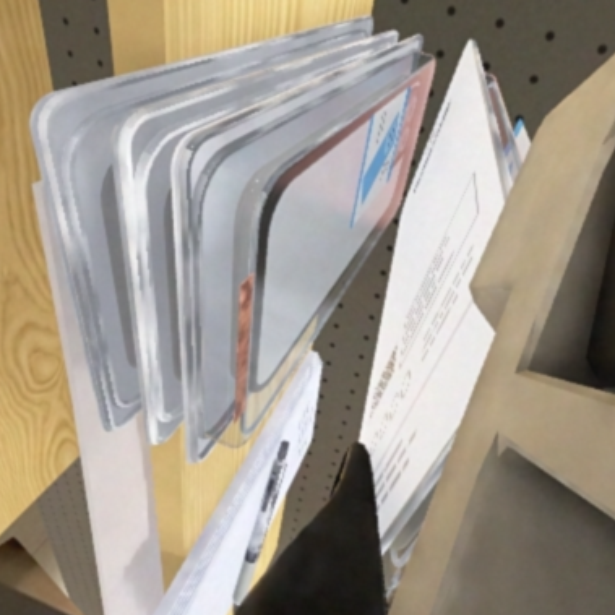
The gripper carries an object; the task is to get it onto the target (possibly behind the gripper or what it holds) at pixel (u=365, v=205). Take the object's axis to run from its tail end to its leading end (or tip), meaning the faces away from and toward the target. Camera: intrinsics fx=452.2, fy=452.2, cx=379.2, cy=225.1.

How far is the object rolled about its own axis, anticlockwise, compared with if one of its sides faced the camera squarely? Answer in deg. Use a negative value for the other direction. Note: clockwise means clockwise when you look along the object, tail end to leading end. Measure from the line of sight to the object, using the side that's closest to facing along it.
31

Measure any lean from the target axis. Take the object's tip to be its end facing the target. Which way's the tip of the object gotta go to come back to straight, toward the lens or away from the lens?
Away

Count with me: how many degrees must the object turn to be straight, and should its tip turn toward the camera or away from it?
12 degrees, away from the camera.

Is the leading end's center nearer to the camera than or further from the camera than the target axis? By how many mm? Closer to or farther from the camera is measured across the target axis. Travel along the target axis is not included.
Can't tell exactly from this view: somewhere between 21.0 mm nearer and 8.0 mm nearer. I'd look again from closer, or from another side.

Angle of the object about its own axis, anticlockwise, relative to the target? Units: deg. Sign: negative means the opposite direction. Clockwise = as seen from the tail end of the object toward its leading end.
1
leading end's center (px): [422, 226]
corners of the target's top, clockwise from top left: [244, 192], [439, 54], [400, 208], [232, 472]
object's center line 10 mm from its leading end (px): [448, 234]
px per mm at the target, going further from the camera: 0.5
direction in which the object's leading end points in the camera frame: [-0.95, -0.32, -0.05]
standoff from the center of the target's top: 25.3 mm
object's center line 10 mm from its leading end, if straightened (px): [448, 235]
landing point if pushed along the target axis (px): [359, 204]
